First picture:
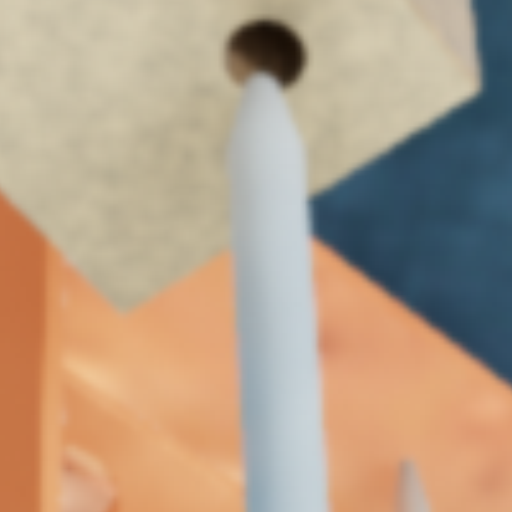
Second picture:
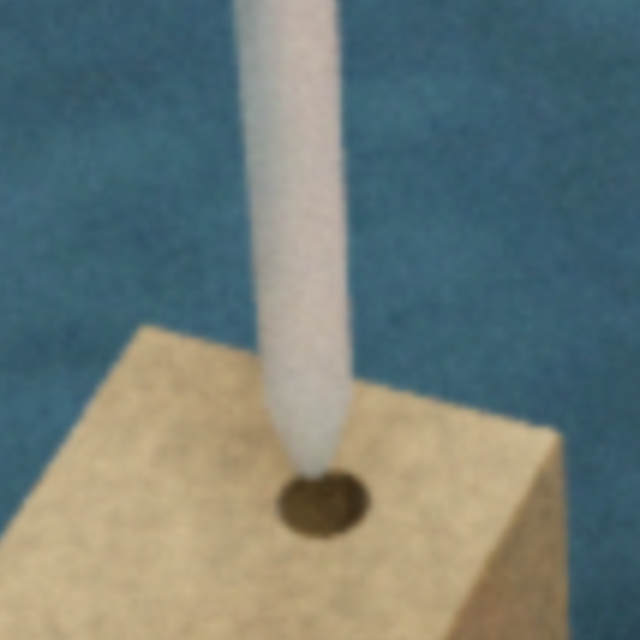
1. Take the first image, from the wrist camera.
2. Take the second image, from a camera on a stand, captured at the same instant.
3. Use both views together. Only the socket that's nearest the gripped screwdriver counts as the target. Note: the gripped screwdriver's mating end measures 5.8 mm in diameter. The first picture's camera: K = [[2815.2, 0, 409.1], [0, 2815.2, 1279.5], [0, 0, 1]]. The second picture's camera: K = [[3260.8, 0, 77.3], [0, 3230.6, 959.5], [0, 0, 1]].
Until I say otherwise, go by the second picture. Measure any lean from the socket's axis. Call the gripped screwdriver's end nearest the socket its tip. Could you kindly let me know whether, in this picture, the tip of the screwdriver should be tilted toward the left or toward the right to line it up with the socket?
The tip should be tilted toward the right.

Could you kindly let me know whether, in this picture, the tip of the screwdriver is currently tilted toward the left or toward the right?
The tip is tilted toward the left.

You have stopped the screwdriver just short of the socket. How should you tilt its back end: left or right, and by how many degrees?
Left, 2.3°

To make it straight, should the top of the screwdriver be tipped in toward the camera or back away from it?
It should be tipped 4.0 degrees back away from the camera.

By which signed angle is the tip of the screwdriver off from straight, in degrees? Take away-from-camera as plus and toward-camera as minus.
+4.0°
